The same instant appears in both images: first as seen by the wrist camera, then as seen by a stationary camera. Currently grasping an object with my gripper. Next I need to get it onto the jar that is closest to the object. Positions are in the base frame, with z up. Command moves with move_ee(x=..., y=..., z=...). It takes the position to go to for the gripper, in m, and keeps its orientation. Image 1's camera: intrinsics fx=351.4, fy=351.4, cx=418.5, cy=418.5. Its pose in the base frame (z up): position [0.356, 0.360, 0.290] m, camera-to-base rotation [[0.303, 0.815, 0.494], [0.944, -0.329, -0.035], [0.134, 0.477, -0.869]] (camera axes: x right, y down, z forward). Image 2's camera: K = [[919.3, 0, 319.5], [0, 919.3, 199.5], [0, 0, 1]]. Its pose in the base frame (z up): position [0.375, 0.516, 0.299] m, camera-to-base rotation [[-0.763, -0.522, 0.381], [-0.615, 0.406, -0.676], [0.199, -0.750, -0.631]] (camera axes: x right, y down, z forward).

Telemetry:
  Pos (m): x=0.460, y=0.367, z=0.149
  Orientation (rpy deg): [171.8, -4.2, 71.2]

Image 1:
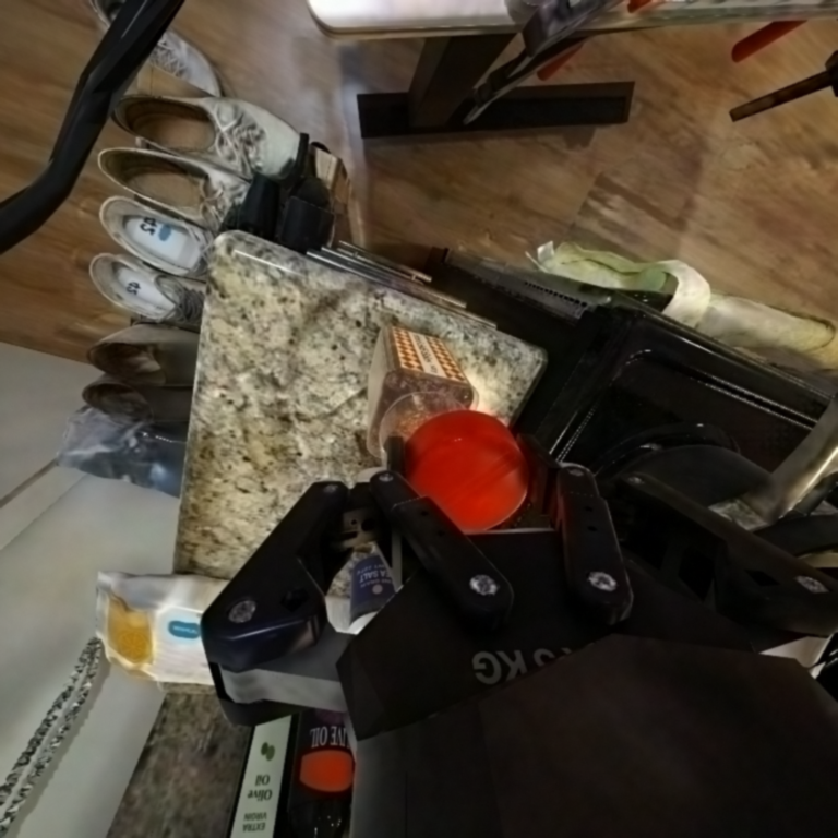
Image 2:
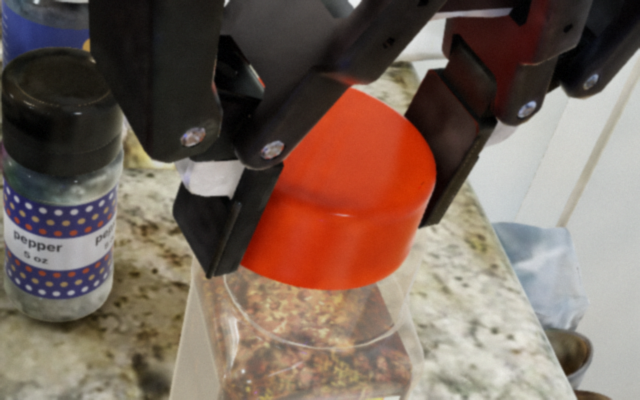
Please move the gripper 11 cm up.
move_ee(x=0.460, y=0.367, z=0.259)
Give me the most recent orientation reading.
[171.8, -4.2, 71.2]
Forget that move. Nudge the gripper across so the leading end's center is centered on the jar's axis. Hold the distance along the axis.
move_ee(x=0.457, y=0.355, z=0.149)
